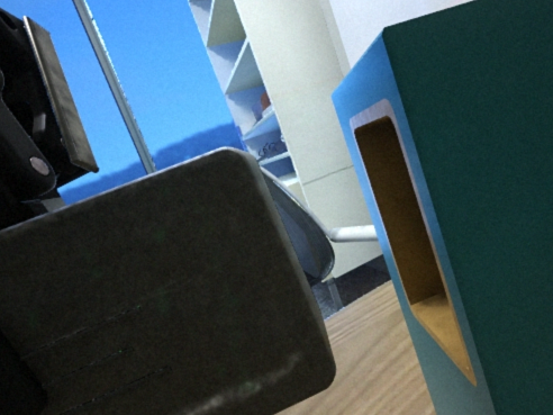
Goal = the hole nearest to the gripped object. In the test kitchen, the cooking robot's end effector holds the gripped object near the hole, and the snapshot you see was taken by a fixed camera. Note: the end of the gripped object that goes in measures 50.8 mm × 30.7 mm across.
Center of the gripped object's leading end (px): (292, 250)
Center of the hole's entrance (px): (402, 233)
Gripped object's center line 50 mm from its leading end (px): (66, 346)
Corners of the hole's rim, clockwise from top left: (352, 129), (390, 113), (471, 374), (410, 306)
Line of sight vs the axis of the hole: 76 degrees
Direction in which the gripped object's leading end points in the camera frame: [0.92, -0.38, 0.13]
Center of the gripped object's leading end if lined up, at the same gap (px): (301, 273)
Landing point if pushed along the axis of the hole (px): (397, 210)
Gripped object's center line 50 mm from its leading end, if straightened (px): (62, 337)
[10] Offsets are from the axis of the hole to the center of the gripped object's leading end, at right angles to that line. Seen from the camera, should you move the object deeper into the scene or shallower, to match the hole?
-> Deeper
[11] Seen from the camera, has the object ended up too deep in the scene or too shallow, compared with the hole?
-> Too shallow
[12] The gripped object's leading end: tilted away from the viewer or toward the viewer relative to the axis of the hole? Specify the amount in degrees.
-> Toward, 1 degree
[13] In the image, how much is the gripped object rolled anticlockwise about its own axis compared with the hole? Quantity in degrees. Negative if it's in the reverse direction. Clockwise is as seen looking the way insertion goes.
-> 1
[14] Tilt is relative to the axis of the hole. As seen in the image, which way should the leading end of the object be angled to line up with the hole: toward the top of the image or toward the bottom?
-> bottom
